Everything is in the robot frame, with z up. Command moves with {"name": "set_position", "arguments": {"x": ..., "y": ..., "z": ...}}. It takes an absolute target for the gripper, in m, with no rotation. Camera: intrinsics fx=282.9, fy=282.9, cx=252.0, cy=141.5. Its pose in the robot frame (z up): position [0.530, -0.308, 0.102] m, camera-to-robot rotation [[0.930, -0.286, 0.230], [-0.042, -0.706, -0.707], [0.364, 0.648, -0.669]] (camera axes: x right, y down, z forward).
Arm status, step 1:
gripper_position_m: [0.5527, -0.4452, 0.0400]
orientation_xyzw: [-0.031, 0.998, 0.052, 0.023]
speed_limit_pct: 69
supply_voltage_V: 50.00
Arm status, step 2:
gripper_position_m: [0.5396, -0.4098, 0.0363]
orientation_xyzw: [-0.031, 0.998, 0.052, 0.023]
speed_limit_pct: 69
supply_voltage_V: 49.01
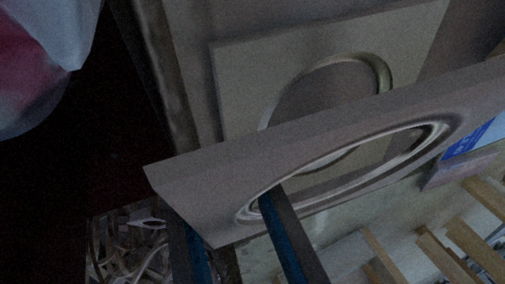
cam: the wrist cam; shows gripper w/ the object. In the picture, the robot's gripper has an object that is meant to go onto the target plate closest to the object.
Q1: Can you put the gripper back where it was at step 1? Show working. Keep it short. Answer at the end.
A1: Now at [0.5396, -0.4098, 0.0363]
Move by [0.0131, -0.0354, 0.0037]
x: 0.5396 + 0.0131 = 0.5527
y: -0.4098 - 0.0354 = -0.4452
z: 0.0363 + 0.0037 = 0.0400
=> {"name": "set_position", "arguments": {"x": 0.5527, "y": -0.4452, "z": 0.0400}}
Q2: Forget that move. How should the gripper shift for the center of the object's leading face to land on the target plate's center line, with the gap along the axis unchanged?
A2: {"name": "set_position", "arguments": {"x": 0.5665, "y": -0.4264, "z": 0.0363}}
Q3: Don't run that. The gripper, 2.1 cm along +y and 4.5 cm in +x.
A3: {"name": "set_position", "arguments": {"x": 0.5846, "y": -0.3888, "z": 0.0363}}
